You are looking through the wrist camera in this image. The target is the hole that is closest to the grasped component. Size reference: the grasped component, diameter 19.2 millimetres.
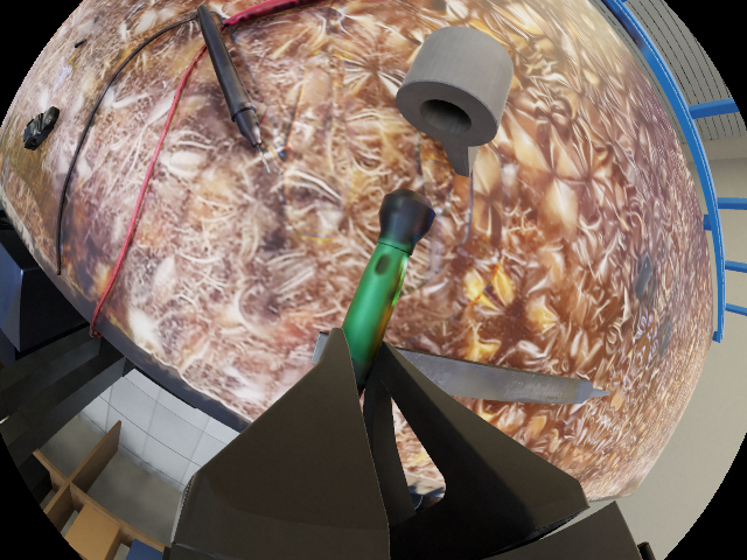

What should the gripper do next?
Move the grasped component 5 mm to the far side. Then slide it straight in.
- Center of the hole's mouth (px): (445,117)
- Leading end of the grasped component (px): (413,196)
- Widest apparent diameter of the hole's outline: 55 px
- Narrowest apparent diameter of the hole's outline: 29 px
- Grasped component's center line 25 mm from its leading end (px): (388,263)
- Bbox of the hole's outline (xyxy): [419, 99, 471, 133]
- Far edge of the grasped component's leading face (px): (411,202)
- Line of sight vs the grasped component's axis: 73°
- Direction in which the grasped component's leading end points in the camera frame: [0.35, -0.94, -0.04]
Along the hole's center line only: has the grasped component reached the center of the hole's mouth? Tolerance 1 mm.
No
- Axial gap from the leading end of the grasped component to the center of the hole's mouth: 39 mm
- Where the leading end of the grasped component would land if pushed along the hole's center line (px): (448,111)
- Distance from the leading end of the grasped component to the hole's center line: 5 mm
